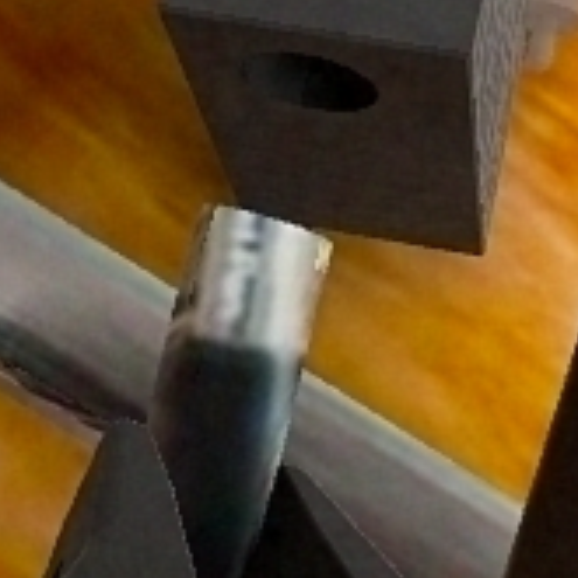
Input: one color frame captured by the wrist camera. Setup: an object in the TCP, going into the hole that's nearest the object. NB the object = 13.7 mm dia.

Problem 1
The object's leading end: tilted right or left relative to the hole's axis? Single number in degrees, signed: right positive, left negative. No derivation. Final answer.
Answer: 1.4

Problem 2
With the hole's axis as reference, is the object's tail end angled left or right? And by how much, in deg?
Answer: Left, 1.4 degrees

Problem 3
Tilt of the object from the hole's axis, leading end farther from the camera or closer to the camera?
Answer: Closer

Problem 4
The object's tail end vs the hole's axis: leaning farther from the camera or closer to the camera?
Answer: Farther

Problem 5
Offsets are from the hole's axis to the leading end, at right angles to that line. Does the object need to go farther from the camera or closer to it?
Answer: Closer to the camera, by 2.3 mm.
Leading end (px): (267, 222)
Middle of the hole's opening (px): (308, 82)
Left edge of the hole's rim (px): (236, 65)
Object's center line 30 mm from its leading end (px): (186, 531)
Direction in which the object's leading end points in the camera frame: [0.25, -0.95, 0.20]
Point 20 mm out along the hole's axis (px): (263, 274)
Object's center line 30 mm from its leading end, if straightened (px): (195, 531)
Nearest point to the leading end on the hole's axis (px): (276, 217)
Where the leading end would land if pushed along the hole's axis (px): (298, 88)
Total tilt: 10.5 degrees
